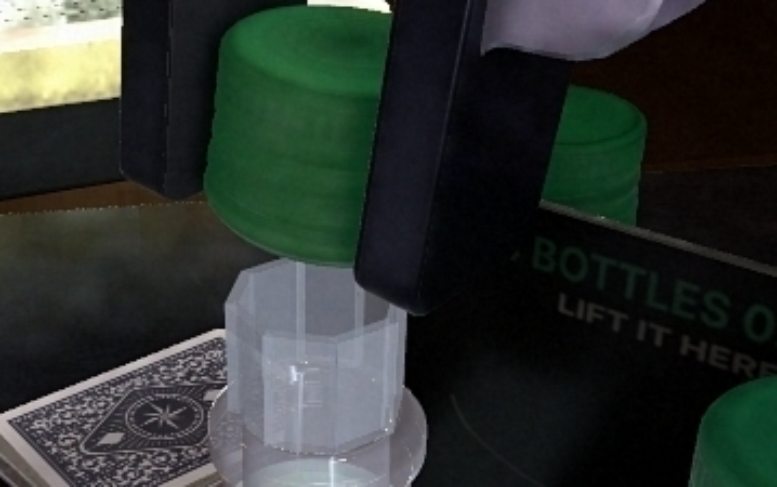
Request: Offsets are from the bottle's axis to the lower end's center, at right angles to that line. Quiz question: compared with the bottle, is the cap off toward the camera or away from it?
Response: Toward it
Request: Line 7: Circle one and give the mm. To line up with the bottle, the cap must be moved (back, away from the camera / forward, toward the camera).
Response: Back, away from the camera, 3.3 mm
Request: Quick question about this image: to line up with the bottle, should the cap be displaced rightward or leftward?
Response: It should be displaced leftward.
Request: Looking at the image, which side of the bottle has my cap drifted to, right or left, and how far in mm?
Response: Right, 0.9 mm
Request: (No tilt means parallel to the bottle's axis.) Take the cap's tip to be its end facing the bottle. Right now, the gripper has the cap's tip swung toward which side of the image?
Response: Left
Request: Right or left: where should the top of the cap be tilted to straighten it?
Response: left
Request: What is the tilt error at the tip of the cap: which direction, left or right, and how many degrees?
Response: Left, 7°
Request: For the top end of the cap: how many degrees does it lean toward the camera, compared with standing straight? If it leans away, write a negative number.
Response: +2°
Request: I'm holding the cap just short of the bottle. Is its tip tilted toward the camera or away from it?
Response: Away from the camera.
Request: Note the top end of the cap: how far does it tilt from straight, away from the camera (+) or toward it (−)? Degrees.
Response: -2°
